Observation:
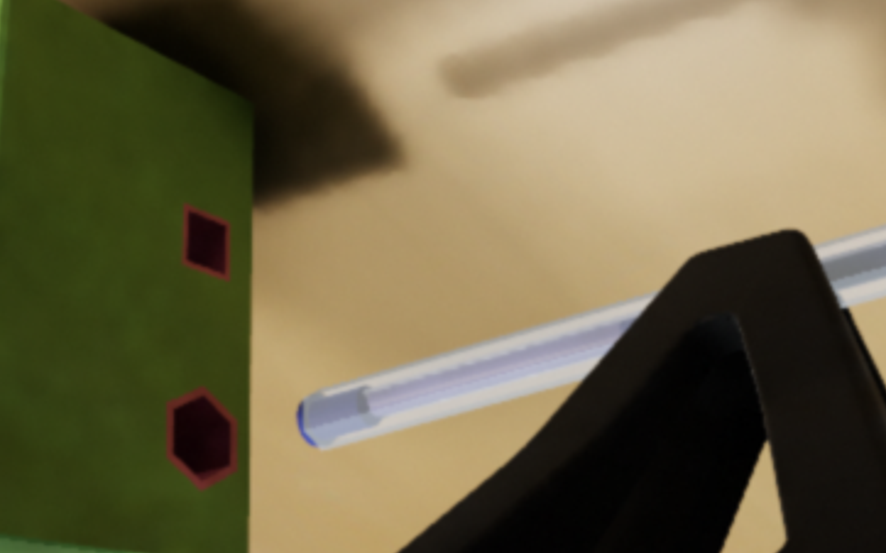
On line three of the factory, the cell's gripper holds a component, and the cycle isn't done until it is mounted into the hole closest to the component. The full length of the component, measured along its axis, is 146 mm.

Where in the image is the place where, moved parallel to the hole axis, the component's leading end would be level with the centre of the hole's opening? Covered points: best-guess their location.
(215, 450)

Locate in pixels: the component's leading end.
(312, 425)

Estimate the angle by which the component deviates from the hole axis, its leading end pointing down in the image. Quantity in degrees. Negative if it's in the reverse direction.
1.0

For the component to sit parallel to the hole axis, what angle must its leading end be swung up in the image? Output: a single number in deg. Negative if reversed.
1.0

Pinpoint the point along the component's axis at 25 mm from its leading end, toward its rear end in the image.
(477, 378)

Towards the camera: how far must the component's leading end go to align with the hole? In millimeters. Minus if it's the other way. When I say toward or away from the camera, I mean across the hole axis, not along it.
1.8

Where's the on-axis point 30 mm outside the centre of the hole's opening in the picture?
(393, 386)
